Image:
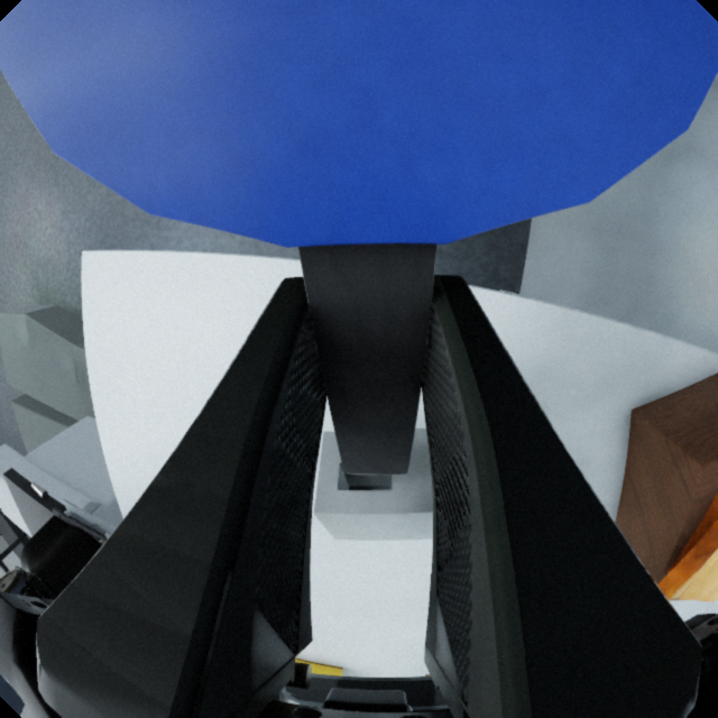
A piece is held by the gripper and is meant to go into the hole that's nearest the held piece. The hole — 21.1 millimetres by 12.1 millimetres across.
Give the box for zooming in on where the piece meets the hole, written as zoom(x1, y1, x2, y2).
zoom(260, 300, 520, 560)
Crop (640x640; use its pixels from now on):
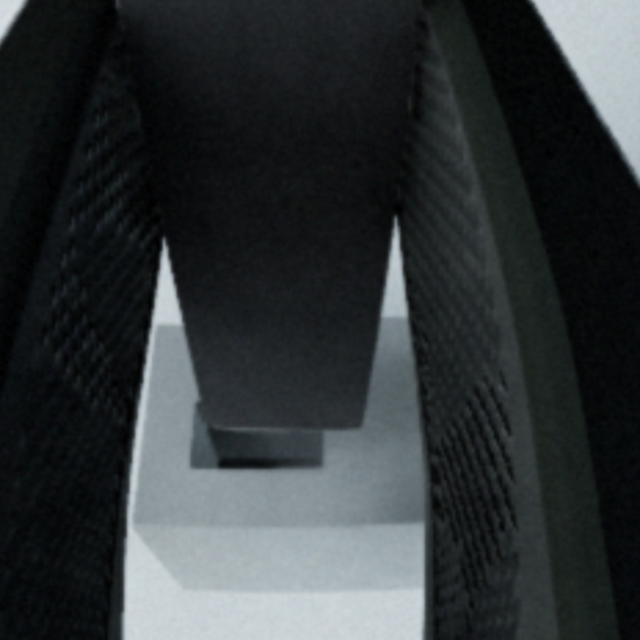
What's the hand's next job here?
Swing the piece's tail end 4.0° to the left, pivoting on its leading end. Shift the piece 4.8 mm to the left and 6.5 mm further from the camera. Then guide it straight in.
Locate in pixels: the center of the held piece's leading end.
(286, 415)
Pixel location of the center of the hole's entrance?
(257, 433)
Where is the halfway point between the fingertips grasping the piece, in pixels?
(275, 42)
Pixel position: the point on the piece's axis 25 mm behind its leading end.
(283, 322)
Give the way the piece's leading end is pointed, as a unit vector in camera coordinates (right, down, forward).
[0.06, 0.68, 0.73]
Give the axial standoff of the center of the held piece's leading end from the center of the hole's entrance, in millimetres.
17.8
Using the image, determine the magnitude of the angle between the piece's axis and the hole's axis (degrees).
4.3
